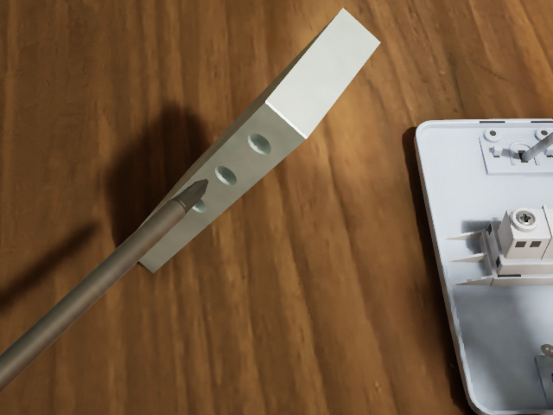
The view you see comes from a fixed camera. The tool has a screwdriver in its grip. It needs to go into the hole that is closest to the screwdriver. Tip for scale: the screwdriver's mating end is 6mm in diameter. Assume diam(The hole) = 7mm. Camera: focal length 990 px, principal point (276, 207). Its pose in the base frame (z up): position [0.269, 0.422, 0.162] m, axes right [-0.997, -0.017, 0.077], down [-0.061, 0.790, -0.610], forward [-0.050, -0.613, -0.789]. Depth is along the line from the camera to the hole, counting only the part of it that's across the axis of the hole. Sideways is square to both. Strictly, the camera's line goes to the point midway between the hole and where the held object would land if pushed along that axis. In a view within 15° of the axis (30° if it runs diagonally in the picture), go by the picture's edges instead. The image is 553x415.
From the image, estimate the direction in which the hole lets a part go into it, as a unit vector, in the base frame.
[-0.48, -0.88, 0.00]
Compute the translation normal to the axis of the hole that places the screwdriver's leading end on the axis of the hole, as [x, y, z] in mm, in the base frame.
[-2.1, 1.2, -2.4]
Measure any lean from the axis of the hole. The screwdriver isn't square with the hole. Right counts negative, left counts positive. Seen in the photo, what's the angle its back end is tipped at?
5°
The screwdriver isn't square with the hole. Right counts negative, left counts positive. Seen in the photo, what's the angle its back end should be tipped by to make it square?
-5°
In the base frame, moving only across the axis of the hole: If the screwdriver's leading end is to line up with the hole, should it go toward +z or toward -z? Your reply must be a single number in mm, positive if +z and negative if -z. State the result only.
-2.4
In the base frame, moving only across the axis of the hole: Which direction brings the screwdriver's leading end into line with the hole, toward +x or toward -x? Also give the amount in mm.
-x, 2.1 mm
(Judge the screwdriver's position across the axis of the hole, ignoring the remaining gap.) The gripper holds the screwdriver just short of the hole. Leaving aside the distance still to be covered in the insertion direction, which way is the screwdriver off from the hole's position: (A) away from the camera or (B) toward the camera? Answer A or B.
B
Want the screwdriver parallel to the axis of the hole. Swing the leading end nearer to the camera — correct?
Yes
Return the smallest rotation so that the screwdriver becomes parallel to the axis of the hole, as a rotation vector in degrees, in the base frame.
[-10, 5, 1]
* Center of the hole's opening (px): (225, 175)
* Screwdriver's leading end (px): (206, 180)
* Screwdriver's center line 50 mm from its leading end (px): (91, 288)
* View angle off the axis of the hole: 56 deg
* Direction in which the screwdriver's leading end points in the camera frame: [0.49, -0.52, 0.70]
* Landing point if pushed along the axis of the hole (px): (218, 166)
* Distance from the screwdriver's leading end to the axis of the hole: 3.4 mm
